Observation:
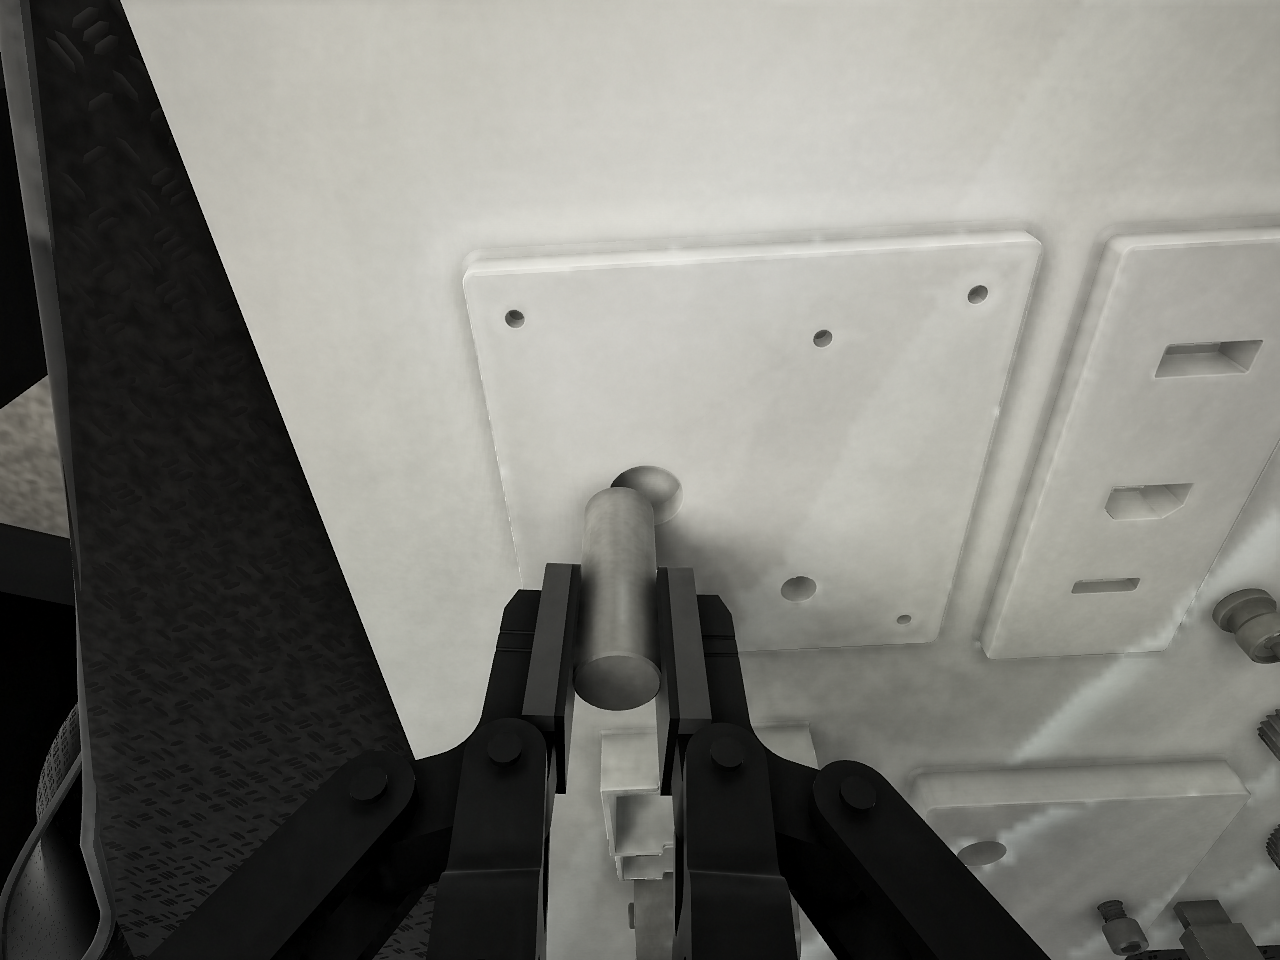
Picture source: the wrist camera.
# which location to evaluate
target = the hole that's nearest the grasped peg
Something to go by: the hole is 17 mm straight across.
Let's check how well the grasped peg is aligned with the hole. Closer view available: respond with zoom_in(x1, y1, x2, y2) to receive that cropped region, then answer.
zoom_in(420, 420, 770, 770)
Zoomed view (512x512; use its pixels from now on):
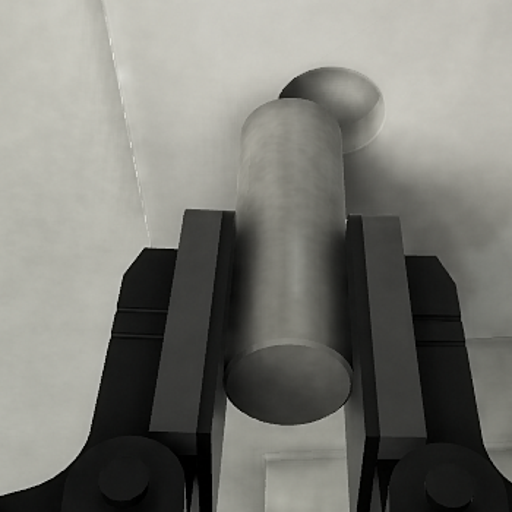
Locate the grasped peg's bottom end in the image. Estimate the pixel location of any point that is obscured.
(291, 136)
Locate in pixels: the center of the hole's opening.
(330, 112)
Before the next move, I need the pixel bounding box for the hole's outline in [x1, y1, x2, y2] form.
[276, 67, 384, 155]
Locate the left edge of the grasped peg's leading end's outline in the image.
(240, 137)
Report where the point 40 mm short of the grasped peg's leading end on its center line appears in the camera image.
(289, 326)
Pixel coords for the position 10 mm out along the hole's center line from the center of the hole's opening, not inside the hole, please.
(332, 152)
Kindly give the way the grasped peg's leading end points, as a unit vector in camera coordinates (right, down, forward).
[-0.02, -0.58, 0.82]
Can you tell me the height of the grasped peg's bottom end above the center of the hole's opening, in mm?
0.9 mm
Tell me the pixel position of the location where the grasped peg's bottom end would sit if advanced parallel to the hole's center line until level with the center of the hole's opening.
(291, 133)
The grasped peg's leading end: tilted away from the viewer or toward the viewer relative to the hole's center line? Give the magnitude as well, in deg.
0°
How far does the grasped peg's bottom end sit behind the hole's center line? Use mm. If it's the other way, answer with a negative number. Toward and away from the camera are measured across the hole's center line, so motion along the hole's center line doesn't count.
4.0
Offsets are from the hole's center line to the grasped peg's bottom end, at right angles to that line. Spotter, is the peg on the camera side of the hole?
No
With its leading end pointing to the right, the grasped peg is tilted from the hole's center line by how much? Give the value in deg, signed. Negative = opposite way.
0
